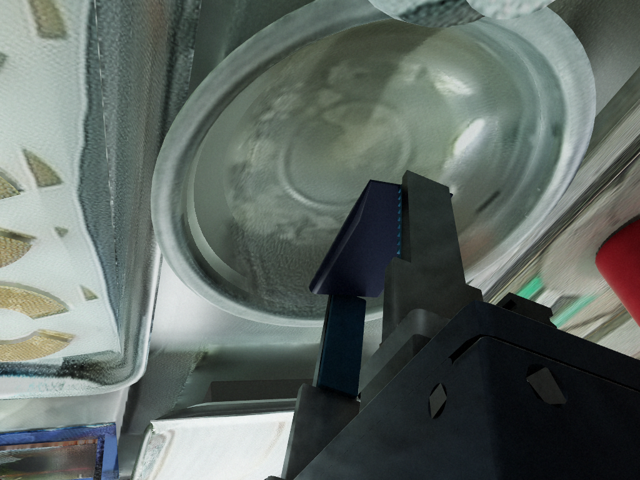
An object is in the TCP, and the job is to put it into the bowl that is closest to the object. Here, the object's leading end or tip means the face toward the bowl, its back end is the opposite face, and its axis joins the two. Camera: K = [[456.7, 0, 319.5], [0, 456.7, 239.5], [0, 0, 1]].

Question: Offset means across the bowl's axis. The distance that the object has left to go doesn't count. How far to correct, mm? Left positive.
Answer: -10.1 mm
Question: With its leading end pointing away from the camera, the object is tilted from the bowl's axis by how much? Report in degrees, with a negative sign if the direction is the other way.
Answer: 0
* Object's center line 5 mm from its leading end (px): (373, 253)
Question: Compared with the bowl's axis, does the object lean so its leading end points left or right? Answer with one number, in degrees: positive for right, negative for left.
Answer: 1
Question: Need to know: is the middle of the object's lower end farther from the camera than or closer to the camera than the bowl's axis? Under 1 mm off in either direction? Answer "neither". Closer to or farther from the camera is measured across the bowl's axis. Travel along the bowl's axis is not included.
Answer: Closer
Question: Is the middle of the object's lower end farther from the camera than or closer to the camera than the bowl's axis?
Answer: Closer
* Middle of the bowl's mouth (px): (381, 210)
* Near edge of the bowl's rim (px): (318, 40)
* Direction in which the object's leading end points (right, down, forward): [-0.19, -0.75, 0.64]
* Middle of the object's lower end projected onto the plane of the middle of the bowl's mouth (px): (352, 197)
